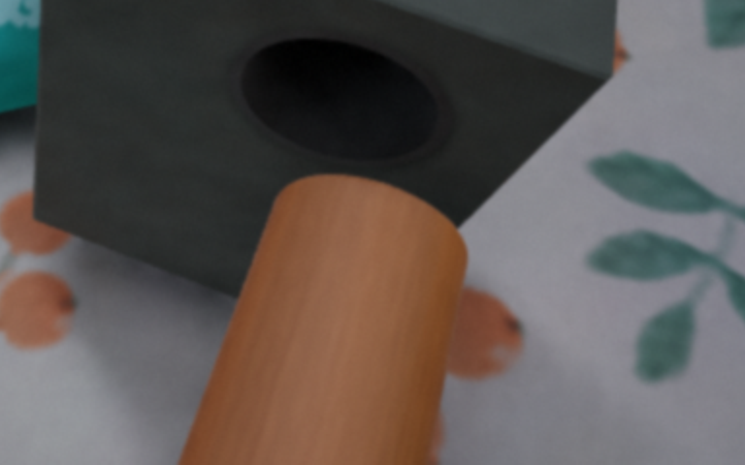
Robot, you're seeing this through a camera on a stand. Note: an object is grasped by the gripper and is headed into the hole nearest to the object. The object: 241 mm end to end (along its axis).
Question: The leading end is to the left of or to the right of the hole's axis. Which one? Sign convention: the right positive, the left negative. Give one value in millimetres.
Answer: +9
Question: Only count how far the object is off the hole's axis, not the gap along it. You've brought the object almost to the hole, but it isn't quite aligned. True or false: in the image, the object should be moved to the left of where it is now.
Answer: True
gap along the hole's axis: 15 mm
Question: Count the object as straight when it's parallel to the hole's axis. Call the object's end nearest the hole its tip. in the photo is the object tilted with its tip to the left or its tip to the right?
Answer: right
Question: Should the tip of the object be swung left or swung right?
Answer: It should be swung left.
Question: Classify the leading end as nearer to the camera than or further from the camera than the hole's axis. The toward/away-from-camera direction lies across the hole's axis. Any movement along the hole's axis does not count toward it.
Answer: further
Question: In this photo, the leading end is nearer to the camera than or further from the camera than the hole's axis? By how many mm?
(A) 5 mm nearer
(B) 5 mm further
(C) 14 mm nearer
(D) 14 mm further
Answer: B
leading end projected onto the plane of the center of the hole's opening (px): (389, 138)
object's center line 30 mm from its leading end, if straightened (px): (320, 443)
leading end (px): (369, 227)
